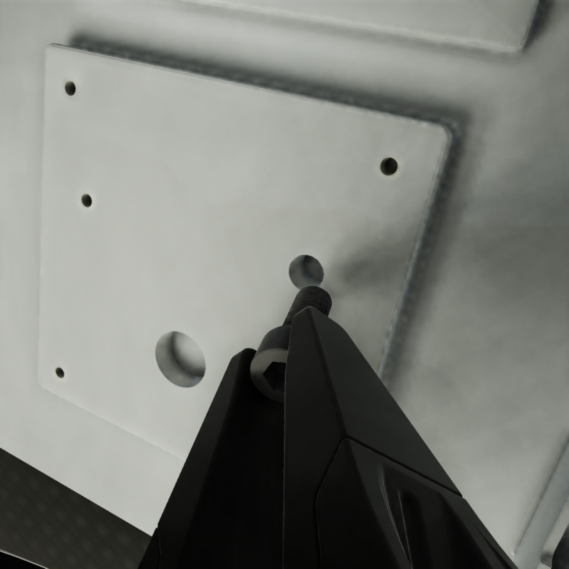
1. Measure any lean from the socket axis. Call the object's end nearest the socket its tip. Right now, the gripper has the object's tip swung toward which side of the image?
Left
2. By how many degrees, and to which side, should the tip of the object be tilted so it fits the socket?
9° to the right
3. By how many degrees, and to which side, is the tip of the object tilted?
9° to the left
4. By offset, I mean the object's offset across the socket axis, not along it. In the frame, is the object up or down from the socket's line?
It's down from the line in the frame.
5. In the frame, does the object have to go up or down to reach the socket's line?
It has to go up in the frame.
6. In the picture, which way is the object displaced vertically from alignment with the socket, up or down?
Down
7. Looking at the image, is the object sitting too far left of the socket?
No
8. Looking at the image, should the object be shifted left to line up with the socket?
Yes
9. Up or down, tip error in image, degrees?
Up 13°
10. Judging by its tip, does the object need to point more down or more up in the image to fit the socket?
down
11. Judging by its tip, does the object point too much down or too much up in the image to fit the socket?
up
